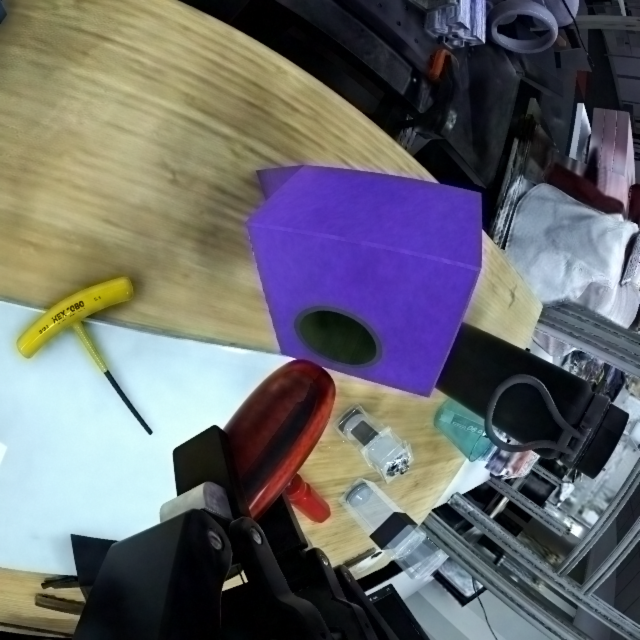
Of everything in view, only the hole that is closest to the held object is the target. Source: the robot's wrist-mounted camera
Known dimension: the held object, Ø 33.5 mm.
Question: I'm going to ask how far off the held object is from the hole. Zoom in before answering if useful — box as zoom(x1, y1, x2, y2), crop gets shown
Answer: zoom(140, 290, 470, 620)
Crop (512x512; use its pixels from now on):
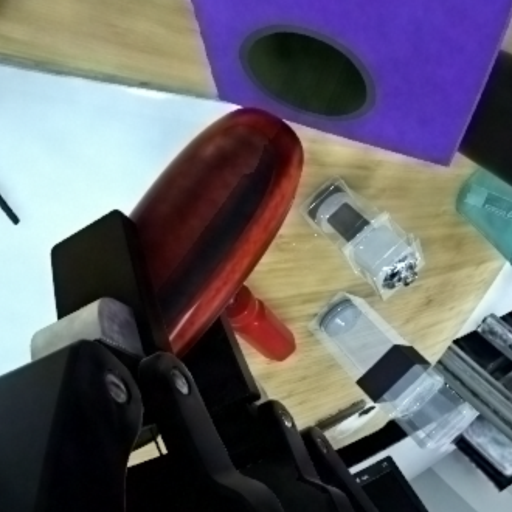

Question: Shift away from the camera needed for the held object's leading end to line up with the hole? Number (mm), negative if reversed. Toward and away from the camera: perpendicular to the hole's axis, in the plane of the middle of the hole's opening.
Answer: -6

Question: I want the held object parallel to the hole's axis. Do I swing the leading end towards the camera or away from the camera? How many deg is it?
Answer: 3° away

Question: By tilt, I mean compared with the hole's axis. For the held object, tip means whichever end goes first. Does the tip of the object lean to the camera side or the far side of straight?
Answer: It leans to the camera side, by 3°.

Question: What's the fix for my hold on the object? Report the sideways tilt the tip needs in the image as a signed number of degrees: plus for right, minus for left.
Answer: -9°

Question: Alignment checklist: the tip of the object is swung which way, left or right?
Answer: right

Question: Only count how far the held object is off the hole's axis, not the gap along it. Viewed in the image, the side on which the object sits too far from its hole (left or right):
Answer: Left

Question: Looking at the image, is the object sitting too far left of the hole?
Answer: Yes

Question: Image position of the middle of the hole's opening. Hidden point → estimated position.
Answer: [306, 77]

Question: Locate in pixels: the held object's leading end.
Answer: [275, 124]

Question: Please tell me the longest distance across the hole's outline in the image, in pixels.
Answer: 128

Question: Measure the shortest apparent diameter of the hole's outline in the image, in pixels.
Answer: 71

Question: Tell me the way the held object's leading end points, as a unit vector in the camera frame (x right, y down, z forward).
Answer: [0.53, -0.67, 0.52]

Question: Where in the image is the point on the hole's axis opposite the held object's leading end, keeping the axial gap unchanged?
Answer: [287, 118]

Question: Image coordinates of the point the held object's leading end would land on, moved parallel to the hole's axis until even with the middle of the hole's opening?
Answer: [294, 84]
